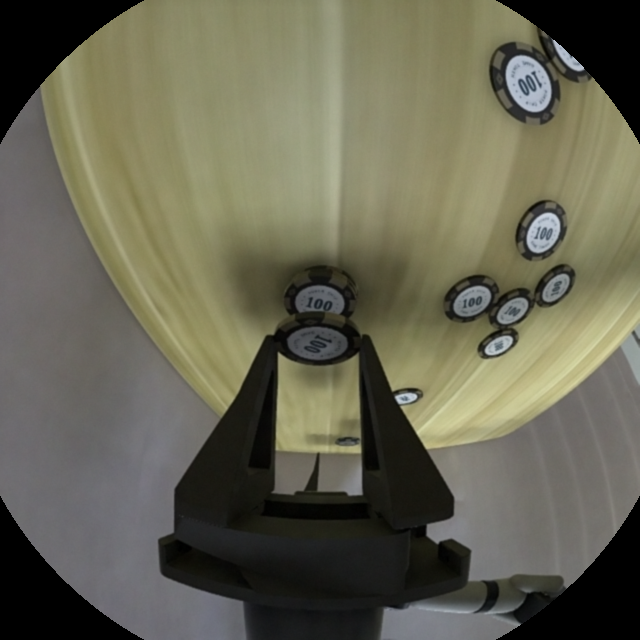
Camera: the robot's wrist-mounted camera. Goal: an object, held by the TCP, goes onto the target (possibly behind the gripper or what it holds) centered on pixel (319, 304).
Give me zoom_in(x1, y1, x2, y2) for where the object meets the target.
zoom_in(270, 200, 430, 360)
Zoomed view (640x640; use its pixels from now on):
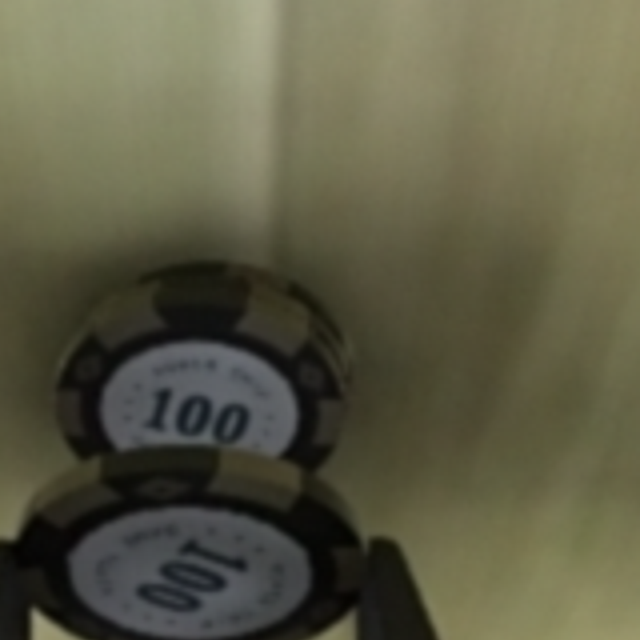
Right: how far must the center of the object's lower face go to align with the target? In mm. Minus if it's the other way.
-0.1
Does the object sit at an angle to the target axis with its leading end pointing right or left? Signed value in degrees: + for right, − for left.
-1
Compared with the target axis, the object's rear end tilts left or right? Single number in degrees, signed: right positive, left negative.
1
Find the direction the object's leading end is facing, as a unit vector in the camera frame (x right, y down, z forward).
[0.02, -0.79, 0.62]
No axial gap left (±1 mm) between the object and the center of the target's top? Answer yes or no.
no
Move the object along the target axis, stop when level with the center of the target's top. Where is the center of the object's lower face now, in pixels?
(201, 384)
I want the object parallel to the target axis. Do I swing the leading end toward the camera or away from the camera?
away
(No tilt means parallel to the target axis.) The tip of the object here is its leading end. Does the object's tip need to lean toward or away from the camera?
It needs to lean away from the camera.
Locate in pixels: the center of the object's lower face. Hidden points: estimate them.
(190, 556)
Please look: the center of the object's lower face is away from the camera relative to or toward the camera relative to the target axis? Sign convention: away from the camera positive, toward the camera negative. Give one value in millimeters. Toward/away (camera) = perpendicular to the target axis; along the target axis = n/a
-6.2
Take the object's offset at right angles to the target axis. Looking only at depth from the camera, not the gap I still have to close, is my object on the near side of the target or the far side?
It's on the near side.
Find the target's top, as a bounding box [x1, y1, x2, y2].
[55, 303, 345, 511]
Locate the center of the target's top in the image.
(198, 418)
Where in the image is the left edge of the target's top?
(52, 409)
